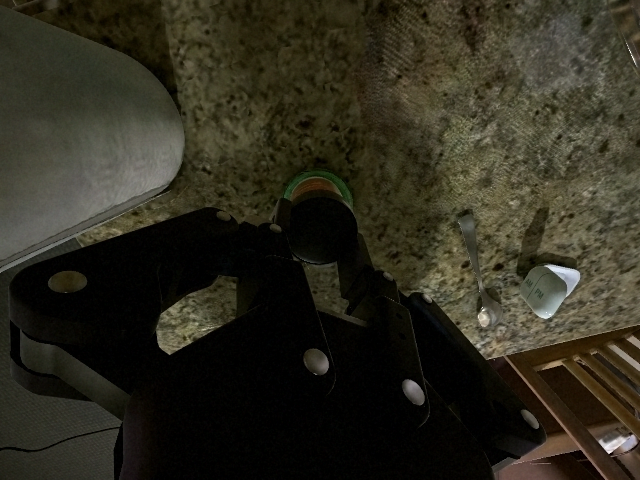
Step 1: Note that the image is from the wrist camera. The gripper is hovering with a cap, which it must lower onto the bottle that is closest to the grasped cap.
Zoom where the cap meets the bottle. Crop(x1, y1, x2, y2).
crop(200, 120, 410, 330)
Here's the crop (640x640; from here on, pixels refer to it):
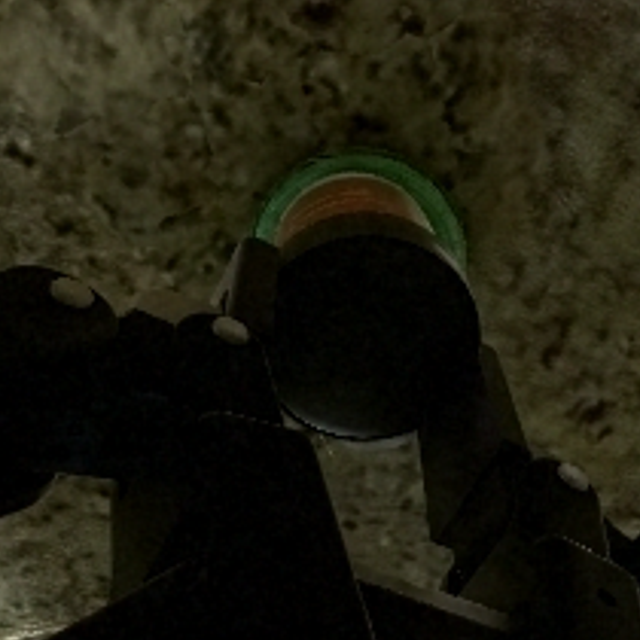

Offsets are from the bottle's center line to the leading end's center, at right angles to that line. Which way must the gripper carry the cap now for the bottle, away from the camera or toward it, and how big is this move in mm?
Away from the camera, 19.8 mm.

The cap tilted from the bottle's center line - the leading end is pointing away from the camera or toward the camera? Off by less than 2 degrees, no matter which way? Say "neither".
toward

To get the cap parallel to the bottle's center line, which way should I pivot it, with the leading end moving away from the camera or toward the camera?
away

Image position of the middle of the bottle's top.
(374, 383)

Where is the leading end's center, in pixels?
(363, 312)

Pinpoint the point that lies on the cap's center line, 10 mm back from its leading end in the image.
(365, 337)

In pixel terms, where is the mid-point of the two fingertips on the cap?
(351, 335)

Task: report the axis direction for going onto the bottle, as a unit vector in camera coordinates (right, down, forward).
[-0.05, -0.39, 0.92]

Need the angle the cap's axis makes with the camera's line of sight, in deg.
26 degrees

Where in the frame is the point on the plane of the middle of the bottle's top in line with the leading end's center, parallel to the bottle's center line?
(360, 293)
